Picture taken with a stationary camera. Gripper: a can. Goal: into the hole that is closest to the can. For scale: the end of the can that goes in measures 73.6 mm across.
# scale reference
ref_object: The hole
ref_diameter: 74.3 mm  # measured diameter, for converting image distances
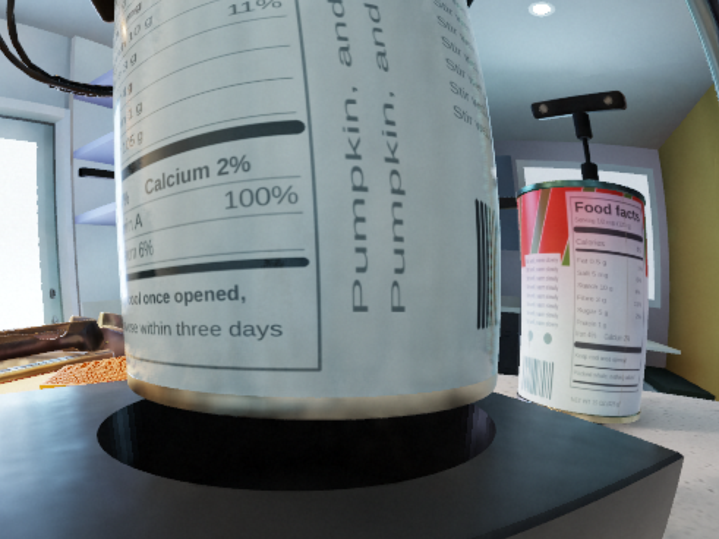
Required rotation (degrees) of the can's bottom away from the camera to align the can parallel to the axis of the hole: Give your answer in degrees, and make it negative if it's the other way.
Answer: -1

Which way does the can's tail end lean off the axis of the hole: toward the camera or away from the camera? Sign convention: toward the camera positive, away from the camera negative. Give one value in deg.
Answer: 1

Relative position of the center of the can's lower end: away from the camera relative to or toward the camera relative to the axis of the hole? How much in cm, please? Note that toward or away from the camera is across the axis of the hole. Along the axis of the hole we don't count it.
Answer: away, 0.77 cm

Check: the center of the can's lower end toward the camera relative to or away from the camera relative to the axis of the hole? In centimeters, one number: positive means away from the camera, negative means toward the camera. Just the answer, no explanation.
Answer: 0.77

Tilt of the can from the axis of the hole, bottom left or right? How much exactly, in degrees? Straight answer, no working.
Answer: left, 1°

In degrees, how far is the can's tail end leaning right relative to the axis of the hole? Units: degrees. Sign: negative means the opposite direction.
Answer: 1

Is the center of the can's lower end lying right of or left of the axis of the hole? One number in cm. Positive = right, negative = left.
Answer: 0.33

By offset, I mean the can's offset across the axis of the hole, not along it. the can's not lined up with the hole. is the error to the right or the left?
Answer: to the right

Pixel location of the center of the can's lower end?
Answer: (312, 368)

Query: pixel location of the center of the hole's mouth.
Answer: (296, 410)

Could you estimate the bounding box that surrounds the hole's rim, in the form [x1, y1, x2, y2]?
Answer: [96, 376, 495, 490]

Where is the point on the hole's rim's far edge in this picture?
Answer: (298, 376)

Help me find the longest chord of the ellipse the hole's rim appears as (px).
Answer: 399 px

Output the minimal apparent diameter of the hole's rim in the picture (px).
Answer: 113 px

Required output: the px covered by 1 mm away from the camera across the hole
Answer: 1.3

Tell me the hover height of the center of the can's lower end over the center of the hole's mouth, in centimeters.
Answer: 0.67 cm

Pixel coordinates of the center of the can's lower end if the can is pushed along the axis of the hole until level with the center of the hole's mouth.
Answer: (312, 400)
